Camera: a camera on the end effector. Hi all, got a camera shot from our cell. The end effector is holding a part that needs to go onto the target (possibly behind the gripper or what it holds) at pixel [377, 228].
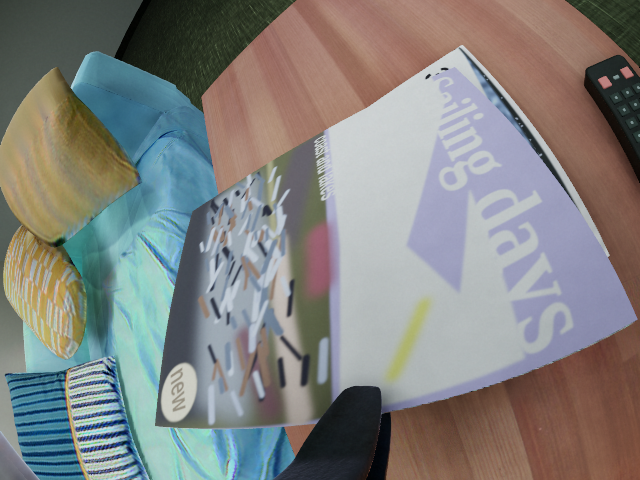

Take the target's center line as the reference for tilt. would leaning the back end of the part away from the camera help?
no
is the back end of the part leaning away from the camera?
yes
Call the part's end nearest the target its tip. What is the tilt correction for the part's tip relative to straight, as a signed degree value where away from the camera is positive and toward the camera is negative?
+7°
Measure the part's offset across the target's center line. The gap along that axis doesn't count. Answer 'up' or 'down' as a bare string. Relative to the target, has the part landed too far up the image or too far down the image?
down
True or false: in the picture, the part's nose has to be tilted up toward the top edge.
True
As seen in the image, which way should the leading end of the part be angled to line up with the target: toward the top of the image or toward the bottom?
top
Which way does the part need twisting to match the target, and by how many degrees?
Counterclockwise, 2°
